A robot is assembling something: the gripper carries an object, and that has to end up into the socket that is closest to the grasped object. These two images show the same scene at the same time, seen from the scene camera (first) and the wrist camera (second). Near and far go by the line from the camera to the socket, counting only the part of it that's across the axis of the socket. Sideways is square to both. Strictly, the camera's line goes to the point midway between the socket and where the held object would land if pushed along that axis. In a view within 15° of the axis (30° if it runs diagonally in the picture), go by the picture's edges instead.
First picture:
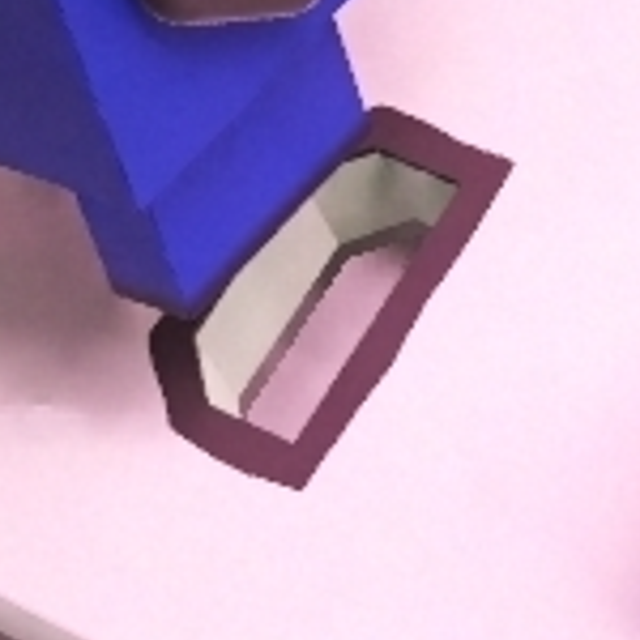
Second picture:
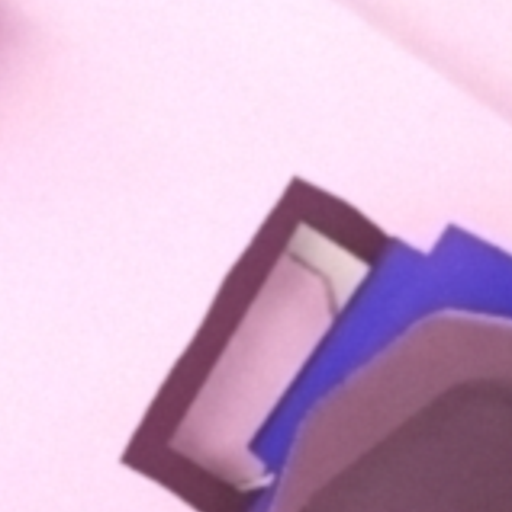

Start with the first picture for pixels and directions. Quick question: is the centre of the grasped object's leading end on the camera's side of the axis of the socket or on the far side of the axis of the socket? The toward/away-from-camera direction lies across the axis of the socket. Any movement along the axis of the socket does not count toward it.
far side

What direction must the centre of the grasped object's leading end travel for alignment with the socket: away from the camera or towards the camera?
towards

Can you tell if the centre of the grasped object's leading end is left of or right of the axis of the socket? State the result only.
left

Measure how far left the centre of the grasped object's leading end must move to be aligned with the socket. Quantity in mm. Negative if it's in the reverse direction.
-1.6

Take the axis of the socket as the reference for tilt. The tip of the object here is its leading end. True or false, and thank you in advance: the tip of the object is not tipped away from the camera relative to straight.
True

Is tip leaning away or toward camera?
toward

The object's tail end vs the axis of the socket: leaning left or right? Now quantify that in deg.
9° right

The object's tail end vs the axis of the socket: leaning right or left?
right
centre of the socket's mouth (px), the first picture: (310, 281)
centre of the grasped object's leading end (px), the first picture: (231, 206)
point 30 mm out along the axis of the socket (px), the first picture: (139, 1)
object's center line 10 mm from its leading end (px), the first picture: (182, 70)
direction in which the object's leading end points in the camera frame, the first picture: [0.25, 0.74, 0.63]
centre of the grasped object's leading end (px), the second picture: (365, 370)
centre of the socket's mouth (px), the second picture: (293, 365)
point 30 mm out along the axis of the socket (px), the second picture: (470, 331)
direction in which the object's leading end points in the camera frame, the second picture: [-0.43, -0.10, 0.90]
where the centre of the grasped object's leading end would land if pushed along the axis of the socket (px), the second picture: (324, 377)
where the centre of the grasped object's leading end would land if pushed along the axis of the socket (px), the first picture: (273, 273)

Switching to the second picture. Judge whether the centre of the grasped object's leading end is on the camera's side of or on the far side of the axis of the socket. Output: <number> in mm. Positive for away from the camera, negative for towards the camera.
2.1
